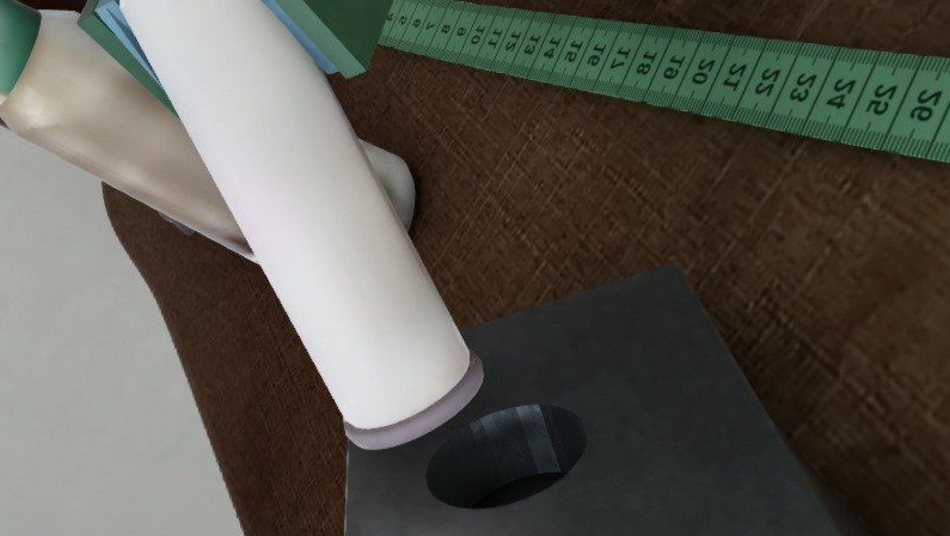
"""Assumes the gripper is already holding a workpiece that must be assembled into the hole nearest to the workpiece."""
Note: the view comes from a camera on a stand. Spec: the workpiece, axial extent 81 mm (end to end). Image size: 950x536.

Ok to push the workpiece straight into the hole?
No. Tilt the workpiece's tail end 7° right and 5° closer to the camera, pivoting on its leading end. Move the workpiece 9.7 mm right and 9.8 mm closer to the camera. Then slide it straight in.

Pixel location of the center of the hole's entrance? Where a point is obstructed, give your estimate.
(505, 454)

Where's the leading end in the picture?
(417, 403)

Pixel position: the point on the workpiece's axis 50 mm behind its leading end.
(253, 107)

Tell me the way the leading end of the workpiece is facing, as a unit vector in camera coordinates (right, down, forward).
[0.42, 0.83, 0.37]

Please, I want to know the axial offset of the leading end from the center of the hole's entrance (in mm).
8.0 mm

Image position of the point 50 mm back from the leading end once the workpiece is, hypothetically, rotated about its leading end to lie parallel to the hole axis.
(297, 94)

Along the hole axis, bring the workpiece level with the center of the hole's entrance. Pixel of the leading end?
(434, 446)

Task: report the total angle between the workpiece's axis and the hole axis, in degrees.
9°

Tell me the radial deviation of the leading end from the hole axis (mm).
13.8 mm
